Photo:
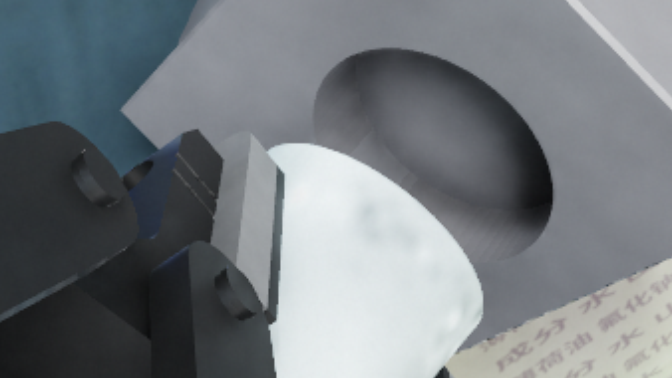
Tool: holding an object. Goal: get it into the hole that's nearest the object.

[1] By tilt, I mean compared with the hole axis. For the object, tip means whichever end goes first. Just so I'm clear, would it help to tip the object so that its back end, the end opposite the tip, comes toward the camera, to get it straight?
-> Yes
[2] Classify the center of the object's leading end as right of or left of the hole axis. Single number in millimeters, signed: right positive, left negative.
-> 0.4
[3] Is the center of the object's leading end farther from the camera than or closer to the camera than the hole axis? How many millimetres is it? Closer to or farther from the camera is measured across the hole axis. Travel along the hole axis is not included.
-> closer, 0.3 mm
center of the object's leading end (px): (368,239)
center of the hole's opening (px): (427,160)
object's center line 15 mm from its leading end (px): (299,324)
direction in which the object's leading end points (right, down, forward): [0.62, -0.69, 0.37]
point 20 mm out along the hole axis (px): (353,253)
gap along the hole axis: 17.1 mm
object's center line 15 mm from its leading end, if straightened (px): (307,316)
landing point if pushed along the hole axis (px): (430,161)
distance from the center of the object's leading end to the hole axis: 0.5 mm
